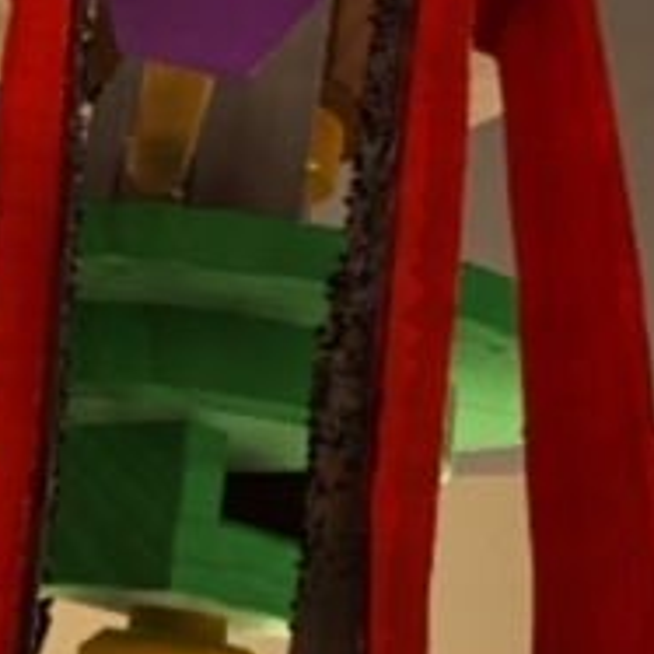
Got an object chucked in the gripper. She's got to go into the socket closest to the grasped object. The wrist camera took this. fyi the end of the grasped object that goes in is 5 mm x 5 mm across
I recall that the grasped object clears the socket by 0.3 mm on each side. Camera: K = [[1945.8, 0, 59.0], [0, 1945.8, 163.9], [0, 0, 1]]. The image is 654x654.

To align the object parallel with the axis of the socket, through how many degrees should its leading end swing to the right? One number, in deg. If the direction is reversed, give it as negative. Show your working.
Leading end at (156, 167)
30 mm back along its center line: (185, 50)
If it were straight, that would be at (148, 37)
The difference has a component of 36.0 px to the right
At about 13.94 px/mm, that's 36.0 / 13.94 = 2.6 mm
Its rear end leans asin(2.6 / 30) = 5° that way, so its leading end points to the left
Answer: 5
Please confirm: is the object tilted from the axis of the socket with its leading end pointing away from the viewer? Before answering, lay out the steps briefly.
If it were straight, the object would be seen about 18° from end-on
It's seen about 17° from end-on
Its rear end leans 18 - 17 = 1° toward the viewer, so its leading end points away from the viewer
Answer: yes
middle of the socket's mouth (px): (154, 177)
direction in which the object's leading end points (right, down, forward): [-0.02, 0.28, 0.96]
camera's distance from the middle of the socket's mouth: 17.2 cm
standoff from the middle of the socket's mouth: 3.6 mm
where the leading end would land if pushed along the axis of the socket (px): (156, 180)
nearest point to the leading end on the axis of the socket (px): (153, 164)
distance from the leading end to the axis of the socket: 0.3 mm
